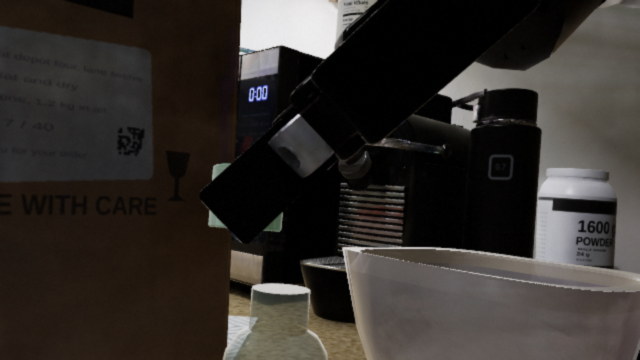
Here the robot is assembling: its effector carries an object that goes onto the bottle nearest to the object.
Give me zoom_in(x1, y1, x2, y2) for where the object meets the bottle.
zoom_in(90, 110, 340, 360)
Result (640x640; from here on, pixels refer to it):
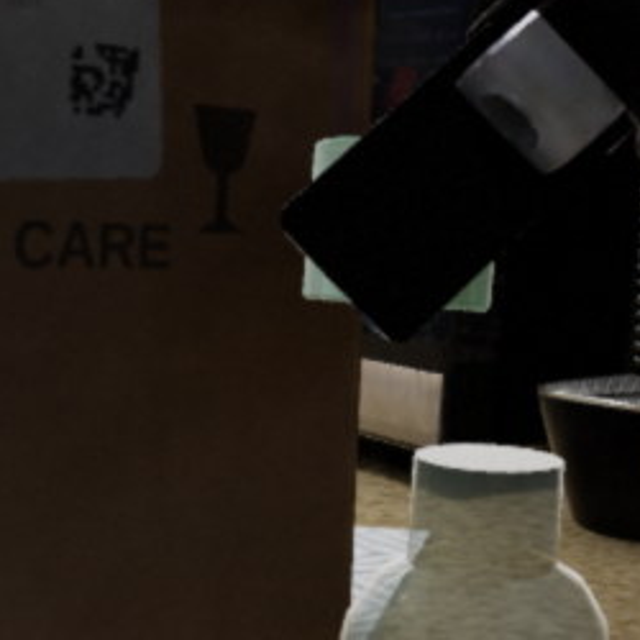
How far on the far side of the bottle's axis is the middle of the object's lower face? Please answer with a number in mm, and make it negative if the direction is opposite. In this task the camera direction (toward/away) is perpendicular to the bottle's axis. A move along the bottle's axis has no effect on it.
+6.8
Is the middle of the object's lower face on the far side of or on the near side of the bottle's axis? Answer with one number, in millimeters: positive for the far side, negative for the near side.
+6.8
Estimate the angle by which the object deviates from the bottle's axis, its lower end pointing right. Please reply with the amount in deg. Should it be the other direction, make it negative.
-1
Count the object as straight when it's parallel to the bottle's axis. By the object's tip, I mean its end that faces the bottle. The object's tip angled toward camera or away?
toward
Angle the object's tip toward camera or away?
away
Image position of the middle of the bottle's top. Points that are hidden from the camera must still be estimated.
(489, 457)
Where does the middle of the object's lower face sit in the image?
(396, 304)
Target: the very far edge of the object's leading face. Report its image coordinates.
(399, 305)
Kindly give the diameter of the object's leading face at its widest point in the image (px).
187
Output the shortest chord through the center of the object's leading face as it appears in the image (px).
3
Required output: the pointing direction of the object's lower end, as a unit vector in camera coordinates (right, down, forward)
[-0.07, 0.99, -0.11]
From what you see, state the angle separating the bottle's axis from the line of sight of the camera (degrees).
80
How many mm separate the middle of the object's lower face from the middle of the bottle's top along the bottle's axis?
18.1 mm
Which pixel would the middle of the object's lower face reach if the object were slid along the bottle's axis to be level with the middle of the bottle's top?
(386, 442)
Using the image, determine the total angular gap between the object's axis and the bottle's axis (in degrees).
5
